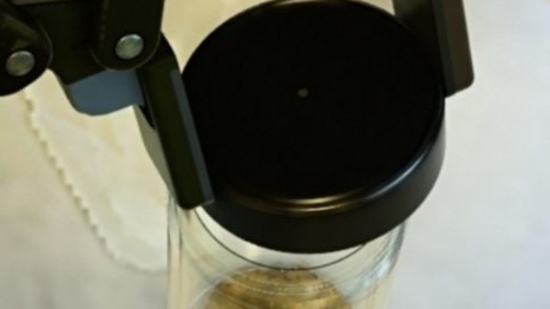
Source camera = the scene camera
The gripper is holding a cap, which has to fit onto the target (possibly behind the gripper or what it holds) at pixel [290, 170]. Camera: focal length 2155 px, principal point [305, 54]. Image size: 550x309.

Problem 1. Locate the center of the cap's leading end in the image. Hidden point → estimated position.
[313, 141]

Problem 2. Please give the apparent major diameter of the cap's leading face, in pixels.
265

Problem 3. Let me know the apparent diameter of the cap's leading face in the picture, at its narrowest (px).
217

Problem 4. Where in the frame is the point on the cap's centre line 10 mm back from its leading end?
[309, 111]

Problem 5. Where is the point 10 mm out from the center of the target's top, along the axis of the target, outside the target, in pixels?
[292, 146]

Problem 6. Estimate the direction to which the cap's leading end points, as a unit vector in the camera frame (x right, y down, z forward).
[0.07, 0.59, 0.81]

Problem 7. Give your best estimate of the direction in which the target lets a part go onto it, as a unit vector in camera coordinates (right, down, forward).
[-0.03, 0.48, 0.88]

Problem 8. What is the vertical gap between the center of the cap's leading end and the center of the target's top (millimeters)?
4.7

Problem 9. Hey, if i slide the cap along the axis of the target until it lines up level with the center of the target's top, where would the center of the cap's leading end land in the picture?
[312, 152]

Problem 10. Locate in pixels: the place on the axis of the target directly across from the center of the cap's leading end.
[291, 159]

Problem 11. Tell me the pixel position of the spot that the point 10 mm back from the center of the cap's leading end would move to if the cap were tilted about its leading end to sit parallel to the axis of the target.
[315, 117]

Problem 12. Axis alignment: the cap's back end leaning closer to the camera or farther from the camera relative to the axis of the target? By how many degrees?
7° farther

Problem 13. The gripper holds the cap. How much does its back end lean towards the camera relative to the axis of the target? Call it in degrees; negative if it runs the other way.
-7

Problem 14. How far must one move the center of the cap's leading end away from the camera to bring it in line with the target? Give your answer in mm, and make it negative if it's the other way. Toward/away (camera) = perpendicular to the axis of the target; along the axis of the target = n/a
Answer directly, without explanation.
-4.0

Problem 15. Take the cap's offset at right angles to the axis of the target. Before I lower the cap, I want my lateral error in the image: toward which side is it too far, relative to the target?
The right.

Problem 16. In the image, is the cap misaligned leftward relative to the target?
No

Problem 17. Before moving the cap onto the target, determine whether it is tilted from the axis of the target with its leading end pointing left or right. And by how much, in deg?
6° right

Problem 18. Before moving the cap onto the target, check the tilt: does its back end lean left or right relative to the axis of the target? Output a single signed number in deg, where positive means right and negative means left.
-6

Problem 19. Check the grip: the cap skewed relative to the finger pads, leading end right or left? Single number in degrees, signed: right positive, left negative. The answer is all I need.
0
